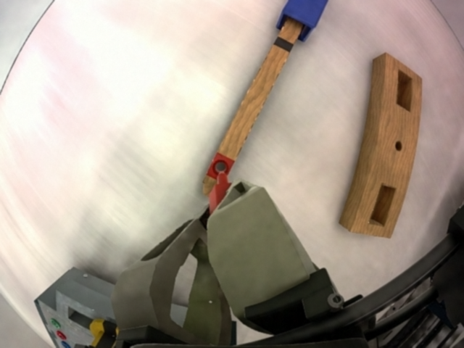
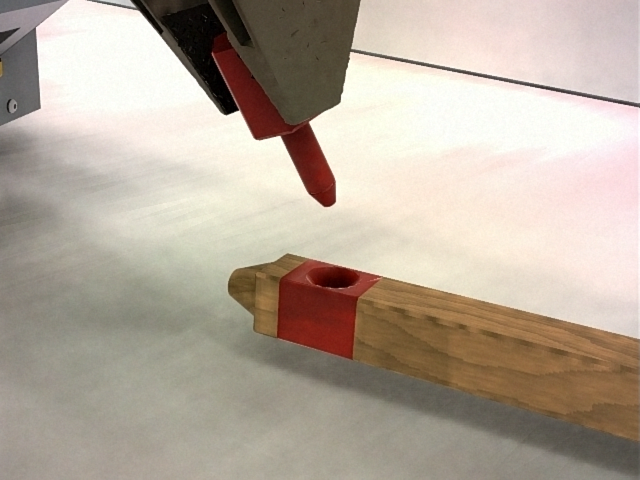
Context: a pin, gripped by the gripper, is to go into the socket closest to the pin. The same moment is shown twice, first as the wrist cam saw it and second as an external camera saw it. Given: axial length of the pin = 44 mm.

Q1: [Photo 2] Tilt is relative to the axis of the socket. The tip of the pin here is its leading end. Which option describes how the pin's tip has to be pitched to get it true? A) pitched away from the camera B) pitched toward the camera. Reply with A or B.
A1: B

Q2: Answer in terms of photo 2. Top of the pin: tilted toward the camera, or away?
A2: Toward

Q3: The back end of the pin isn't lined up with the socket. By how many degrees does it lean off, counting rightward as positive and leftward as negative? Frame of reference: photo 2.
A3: -26°

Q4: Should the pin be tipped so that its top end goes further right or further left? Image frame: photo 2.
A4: right

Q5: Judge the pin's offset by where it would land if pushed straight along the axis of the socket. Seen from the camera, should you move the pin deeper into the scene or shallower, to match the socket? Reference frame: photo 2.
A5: Deeper

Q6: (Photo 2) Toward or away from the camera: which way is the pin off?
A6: Toward the camera

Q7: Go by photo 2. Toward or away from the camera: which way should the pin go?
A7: Away from the camera

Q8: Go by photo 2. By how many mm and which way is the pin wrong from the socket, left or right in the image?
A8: 2 mm left
